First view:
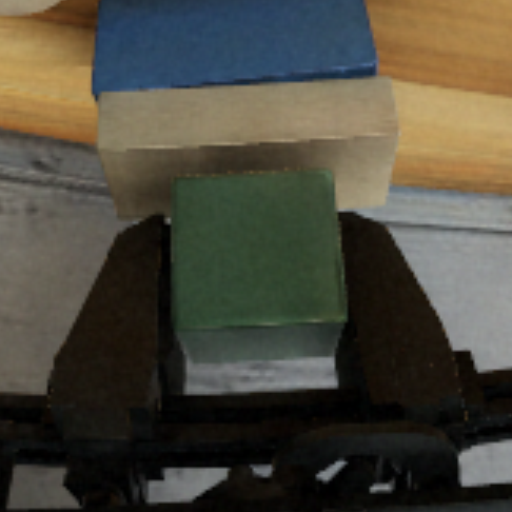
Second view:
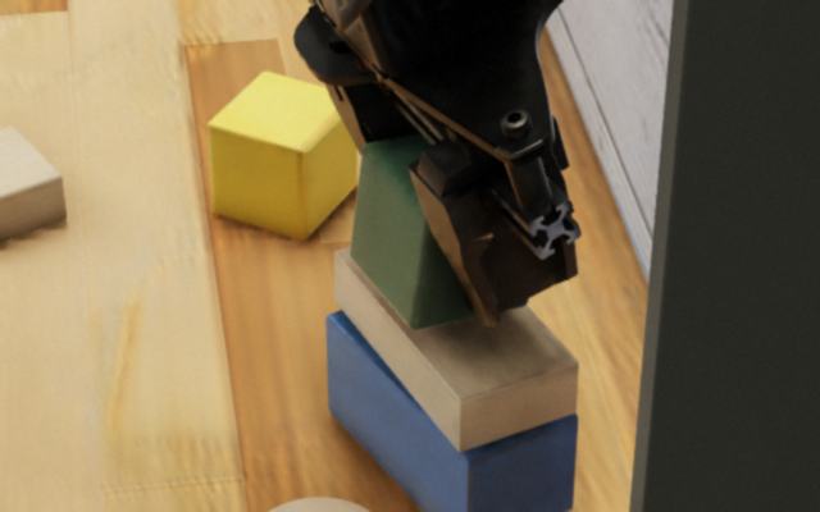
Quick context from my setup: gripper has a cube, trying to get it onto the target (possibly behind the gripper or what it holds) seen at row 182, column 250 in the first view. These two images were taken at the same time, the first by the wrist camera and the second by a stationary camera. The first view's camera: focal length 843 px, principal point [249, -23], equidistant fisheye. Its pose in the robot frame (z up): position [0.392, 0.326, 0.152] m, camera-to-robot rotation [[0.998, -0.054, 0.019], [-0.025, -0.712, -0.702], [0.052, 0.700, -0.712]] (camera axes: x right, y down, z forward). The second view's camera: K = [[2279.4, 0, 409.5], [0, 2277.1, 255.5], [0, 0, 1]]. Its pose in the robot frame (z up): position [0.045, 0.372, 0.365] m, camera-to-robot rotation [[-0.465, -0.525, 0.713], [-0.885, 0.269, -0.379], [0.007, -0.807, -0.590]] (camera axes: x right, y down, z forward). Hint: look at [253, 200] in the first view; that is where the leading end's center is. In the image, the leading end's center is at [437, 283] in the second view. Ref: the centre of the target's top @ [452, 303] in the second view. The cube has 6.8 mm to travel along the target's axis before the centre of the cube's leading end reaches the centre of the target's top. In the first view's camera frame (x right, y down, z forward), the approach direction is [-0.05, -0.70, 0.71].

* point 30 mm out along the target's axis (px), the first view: [259, 314]
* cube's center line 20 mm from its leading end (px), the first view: [258, 295]
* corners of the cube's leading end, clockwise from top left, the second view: [346, 258], [461, 234], [530, 308], [411, 334]
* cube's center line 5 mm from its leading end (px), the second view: [440, 264]
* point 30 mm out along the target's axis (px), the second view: [455, 191]
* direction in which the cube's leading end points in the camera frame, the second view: [-0.11, 0.83, 0.55]
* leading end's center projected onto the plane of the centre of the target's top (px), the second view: [436, 307]
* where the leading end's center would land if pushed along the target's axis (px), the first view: [251, 172]
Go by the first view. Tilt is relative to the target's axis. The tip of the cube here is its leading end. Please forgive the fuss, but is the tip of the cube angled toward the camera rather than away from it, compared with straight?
Yes
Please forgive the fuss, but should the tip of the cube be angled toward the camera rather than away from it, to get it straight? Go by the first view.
No
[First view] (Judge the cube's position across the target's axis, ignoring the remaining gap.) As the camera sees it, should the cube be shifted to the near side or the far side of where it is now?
the far side
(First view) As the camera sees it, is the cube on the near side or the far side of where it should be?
the near side
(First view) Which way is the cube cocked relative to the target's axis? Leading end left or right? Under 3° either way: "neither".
neither
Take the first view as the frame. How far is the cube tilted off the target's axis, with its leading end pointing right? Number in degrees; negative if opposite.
0
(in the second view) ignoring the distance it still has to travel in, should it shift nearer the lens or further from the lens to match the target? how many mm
further from the lens, 2 mm
